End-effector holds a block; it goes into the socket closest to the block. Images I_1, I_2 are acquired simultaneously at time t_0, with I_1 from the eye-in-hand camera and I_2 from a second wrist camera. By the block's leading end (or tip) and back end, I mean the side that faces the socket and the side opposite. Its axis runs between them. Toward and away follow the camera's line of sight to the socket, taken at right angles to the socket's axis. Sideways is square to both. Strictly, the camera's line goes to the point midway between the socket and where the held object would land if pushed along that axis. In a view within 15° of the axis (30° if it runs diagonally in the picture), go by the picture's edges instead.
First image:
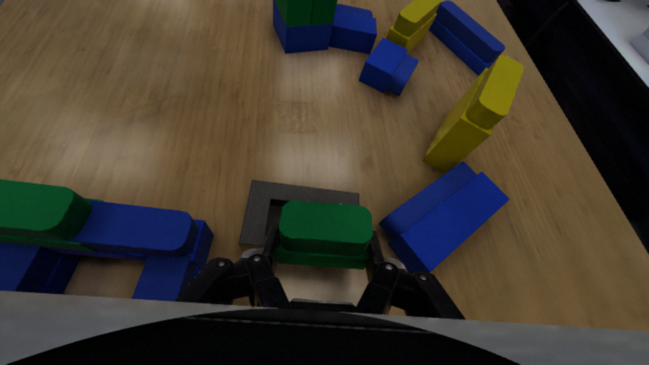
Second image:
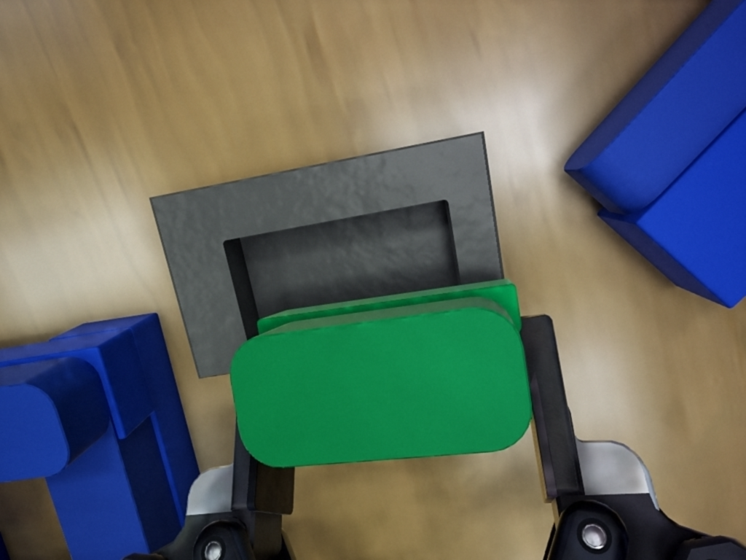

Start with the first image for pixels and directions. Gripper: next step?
Tilt the block's back end 9° to the right and 7° nearer to the camera, pivoting on its leading end. Move the block 19 mm to the left and 16 mm further from the camera. Then guide it straight in.
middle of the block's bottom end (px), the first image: (322, 246)
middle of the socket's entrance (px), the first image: (307, 221)
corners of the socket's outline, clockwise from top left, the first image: (270, 198), (346, 207), (345, 245), (264, 236)
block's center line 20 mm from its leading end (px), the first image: (324, 234)
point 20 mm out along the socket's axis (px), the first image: (310, 212)
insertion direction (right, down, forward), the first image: [-0.17, 0.46, 0.87]
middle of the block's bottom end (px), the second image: (400, 351)
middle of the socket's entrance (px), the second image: (343, 277)
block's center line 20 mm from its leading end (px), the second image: (388, 368)
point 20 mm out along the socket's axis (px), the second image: (333, 293)
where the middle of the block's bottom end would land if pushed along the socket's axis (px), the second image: (400, 341)
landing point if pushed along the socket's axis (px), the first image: (320, 249)
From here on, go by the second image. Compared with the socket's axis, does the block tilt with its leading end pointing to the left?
no
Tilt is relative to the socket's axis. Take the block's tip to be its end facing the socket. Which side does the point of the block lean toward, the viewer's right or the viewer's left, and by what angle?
The viewer's right, 9°
